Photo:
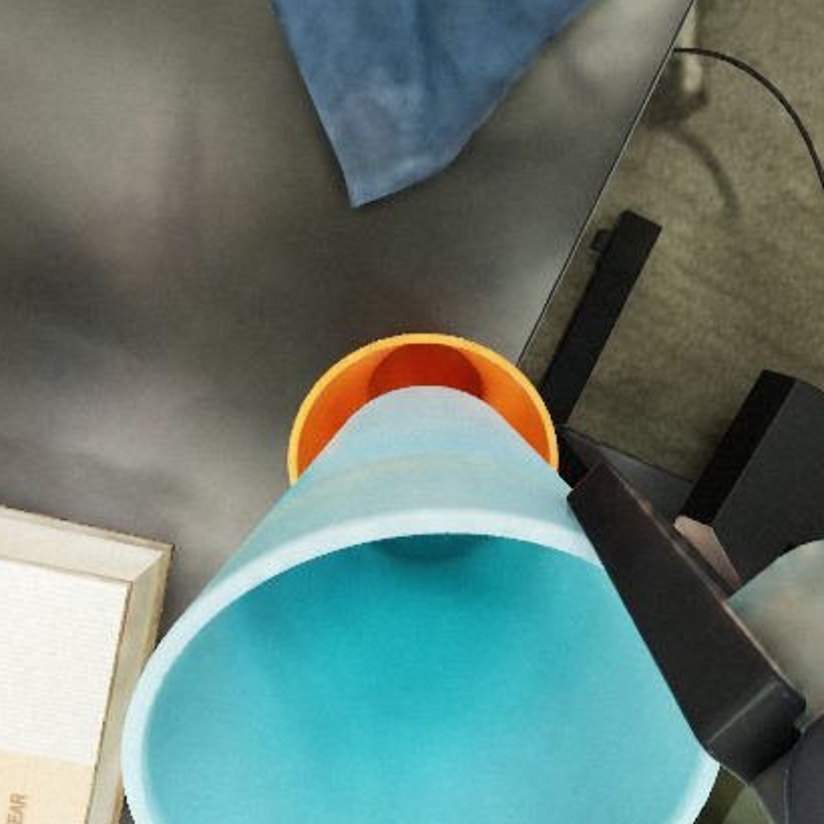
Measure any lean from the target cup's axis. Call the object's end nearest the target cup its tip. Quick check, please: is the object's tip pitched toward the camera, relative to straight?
Yes
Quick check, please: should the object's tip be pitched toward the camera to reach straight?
No
